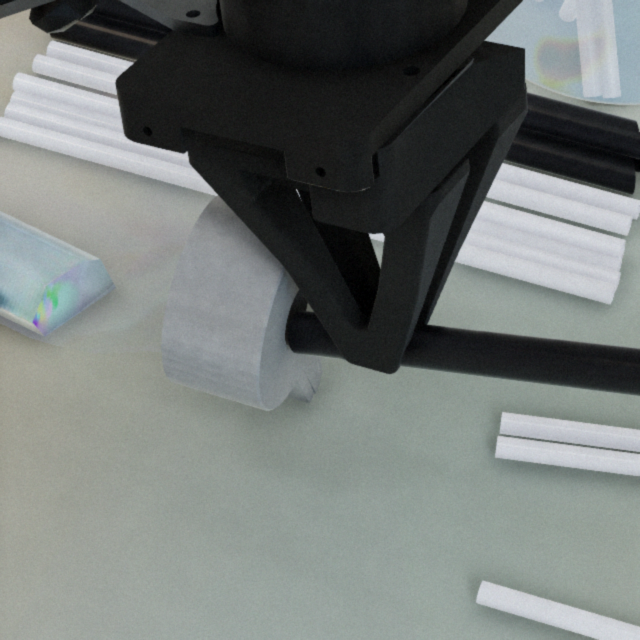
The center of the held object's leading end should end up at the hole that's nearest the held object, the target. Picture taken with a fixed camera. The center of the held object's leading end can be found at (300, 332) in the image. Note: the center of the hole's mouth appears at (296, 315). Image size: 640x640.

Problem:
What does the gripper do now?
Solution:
Tilt the held object's tail end 8° toward the bottom of the picture and 20° to the far side, pivoting on its leading end. Move the held object 4 mm toward the top of the picture. Then push it straight in.
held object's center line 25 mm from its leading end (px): (380, 341)
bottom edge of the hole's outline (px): (287, 345)
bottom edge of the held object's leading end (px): (296, 353)
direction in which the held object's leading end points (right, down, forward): [-0.83, -0.09, 0.55]
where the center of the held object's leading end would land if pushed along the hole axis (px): (291, 329)
